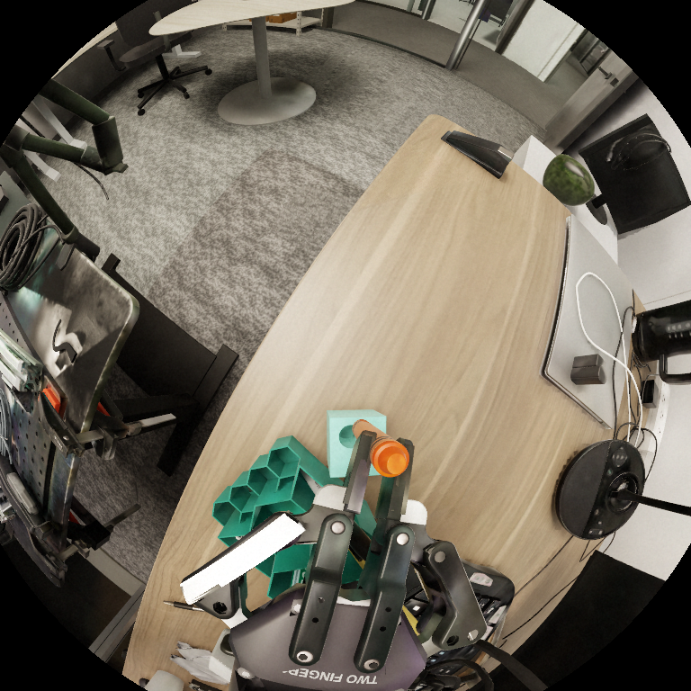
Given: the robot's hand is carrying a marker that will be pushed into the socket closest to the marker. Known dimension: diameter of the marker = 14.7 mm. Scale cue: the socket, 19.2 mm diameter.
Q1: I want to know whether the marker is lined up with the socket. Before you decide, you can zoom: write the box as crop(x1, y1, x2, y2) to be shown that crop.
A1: crop(320, 360, 420, 460)
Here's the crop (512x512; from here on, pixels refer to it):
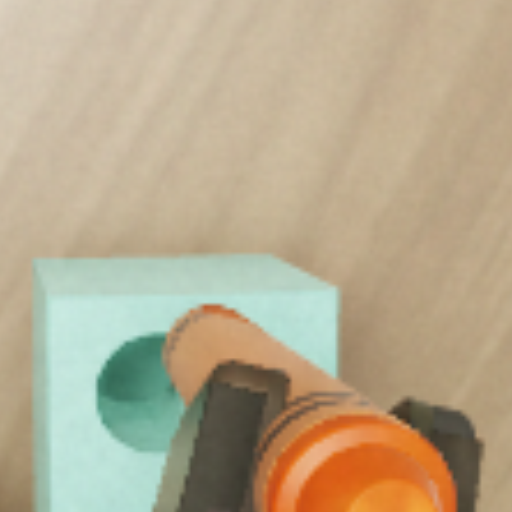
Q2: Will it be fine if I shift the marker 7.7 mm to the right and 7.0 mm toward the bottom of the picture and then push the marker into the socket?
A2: No. That move goes the wrong way. Tilt the marker's back end 3.4° to the right and 3.6° toward the bottom of the picture, pivoting on its leading end. Shift the marker 7.7 mm to the left and 7.0 mm toward the bottom of the picture. Then guide it straight in.
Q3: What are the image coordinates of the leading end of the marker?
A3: [211, 350]
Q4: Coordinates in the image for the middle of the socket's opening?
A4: [158, 393]
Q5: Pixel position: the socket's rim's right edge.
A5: [220, 391]
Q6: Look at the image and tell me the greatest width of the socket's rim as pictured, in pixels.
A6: 126 px
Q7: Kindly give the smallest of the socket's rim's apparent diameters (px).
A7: 119 px
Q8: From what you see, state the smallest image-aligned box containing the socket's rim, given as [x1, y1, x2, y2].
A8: [95, 333, 219, 453]
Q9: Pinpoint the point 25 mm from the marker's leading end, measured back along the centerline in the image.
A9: [231, 372]
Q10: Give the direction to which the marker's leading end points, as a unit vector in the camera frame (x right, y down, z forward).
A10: [-0.05, 0.18, 0.98]
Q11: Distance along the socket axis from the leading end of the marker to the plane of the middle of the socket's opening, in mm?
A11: Hard to tell from nearly end-on: about 0 to 13 mm. A look from the side would help.
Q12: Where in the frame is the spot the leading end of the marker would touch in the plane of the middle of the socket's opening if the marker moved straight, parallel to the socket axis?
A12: [208, 347]
